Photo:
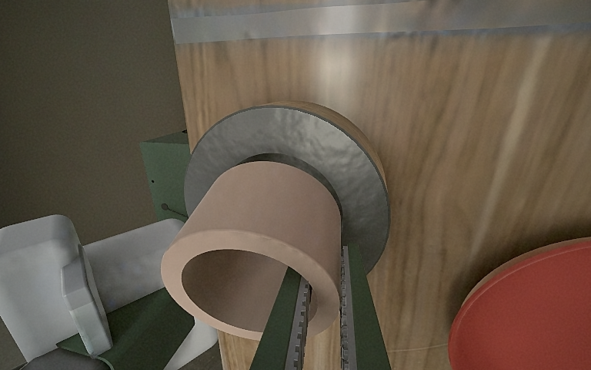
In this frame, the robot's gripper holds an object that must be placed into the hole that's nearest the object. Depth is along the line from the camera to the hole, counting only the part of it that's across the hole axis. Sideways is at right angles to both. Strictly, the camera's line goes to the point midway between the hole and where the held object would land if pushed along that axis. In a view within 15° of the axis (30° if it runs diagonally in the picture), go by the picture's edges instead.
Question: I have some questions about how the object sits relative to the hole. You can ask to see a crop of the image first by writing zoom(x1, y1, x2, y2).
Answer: zoom(130, 90, 410, 370)
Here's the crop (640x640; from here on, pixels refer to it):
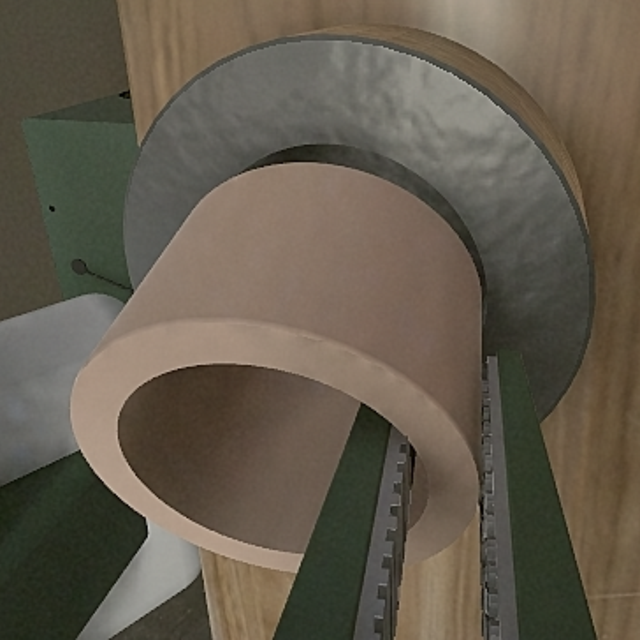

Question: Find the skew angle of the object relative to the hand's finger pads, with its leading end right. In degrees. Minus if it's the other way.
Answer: 0

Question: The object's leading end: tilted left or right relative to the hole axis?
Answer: Left

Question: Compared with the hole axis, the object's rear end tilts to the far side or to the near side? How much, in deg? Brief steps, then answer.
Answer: If it were straight, the object would be seen about 35° from end-on
It's seen about 44° from end-on
Its rear end leans 44 - 35 = 9° to the far side, so its leading end points to the near side
Answer: Far side, 9 degrees

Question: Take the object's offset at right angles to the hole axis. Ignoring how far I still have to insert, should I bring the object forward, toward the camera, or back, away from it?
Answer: I should bring it back.

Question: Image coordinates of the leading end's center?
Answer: (326, 295)

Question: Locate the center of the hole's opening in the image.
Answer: (337, 288)

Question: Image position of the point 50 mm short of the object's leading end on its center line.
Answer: (270, 472)

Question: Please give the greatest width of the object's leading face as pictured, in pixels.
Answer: 309 px

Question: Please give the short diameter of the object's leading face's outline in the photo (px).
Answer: 226 px

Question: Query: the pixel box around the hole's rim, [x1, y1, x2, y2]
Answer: [202, 144, 486, 411]

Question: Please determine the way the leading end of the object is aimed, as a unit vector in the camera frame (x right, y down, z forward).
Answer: [0.14, -0.57, 0.81]

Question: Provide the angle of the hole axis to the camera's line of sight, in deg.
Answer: 34 degrees

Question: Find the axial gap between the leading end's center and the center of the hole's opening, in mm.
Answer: 10.3 mm

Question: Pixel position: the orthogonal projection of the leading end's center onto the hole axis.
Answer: (324, 307)

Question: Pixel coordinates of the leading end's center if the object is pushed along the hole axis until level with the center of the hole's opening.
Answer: (338, 277)
